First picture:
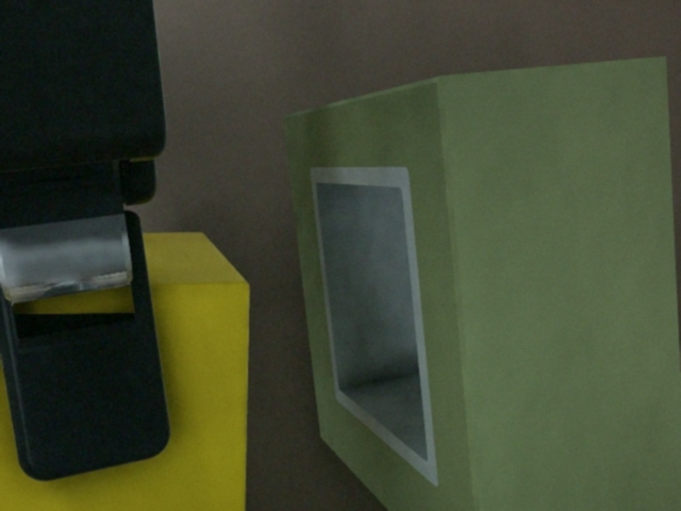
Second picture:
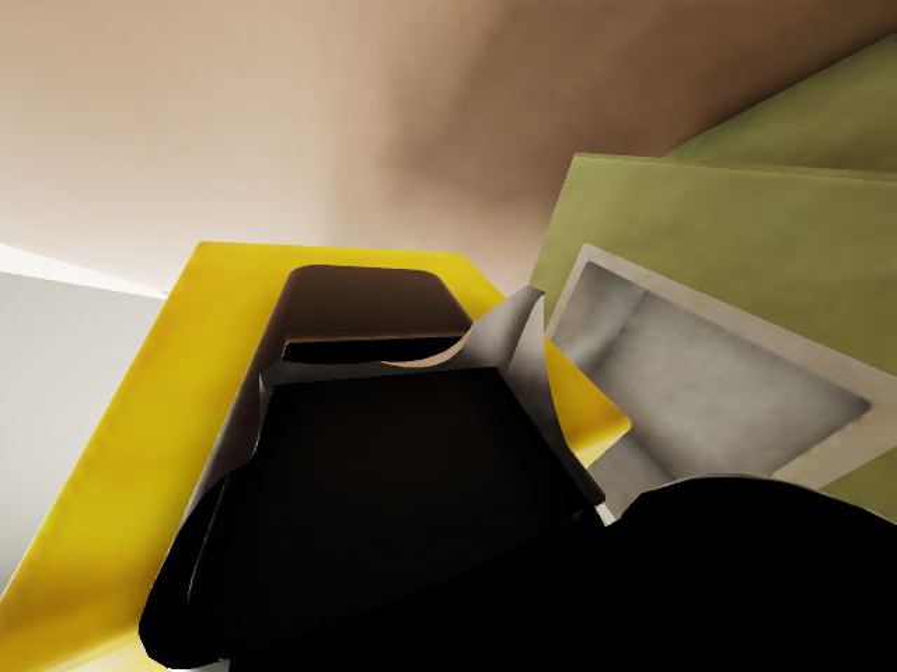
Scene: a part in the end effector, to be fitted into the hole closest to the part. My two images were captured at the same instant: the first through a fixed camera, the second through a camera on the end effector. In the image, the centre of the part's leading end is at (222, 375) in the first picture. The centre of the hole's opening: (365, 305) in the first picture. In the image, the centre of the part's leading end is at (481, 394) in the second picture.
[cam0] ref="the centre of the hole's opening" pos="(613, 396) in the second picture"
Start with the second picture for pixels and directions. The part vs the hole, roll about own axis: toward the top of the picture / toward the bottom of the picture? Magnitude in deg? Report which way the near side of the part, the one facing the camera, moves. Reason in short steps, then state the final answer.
Across its leading end, its midline runs from (441, 330) to (548, 503)
Matched to the hole, that would run from (440, 336) to (554, 497)
So it's rolled about 5° toward the bottom of the picture
Answer: down, 5°
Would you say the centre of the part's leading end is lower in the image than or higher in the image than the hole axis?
higher
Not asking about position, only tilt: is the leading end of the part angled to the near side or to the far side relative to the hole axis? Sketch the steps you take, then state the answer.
If it were straight, the part would be seen about 64° from end-on
It's seen about 59° from end-on
Its rear end leans 64 - 59 = 5° to the near side, so its leading end points to the far side
Answer: far side
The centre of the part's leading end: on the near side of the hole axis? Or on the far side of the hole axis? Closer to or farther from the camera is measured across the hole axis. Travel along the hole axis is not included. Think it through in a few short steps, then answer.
The second picture: leading end at (481, 394), hole at (613, 396)
The first picture: leading end at (222, 375), hole at (365, 305)
Let g be the gap along the axis, d the offset away from the second picture's camera, and s the offset downward in the second picture
s ≈ -4.4 mm
In the second picture it looks 25.9 mm out along the axis: 0.65 g + 0.76 d + 0.03 s = 25.9
In the first picture it looks 29.7 mm out along the axis: 0.95 g - 0.2 d - 0.26 s = 29.7
Solving: g = 31.6 mm, d = 7.2 mm
Answer: far side
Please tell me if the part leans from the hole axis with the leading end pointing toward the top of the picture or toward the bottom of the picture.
up
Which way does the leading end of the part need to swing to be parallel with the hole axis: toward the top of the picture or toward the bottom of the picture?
down
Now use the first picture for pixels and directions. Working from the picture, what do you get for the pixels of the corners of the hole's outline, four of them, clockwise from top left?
(315, 182), (401, 187), (428, 463), (338, 389)
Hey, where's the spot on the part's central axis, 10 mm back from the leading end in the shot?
(170, 379)
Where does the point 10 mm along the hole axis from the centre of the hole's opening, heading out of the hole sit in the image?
(319, 313)
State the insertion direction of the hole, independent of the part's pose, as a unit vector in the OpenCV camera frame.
[0.94, -0.15, 0.31]
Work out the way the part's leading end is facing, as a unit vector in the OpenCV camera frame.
[0.95, -0.02, 0.32]
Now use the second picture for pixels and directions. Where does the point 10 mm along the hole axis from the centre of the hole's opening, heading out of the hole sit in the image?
(581, 400)
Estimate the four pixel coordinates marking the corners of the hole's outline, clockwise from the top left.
(587, 259), (878, 404), (643, 558), (525, 393)
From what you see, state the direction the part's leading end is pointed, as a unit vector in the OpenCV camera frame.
[0.89, -0.10, 0.44]
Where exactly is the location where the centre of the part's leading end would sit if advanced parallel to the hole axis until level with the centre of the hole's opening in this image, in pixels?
(585, 382)
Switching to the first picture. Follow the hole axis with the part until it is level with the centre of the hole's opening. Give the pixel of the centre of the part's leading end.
(374, 345)
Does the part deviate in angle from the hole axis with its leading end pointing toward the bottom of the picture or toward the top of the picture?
down
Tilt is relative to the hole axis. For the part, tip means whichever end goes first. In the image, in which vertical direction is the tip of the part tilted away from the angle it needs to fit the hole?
Down
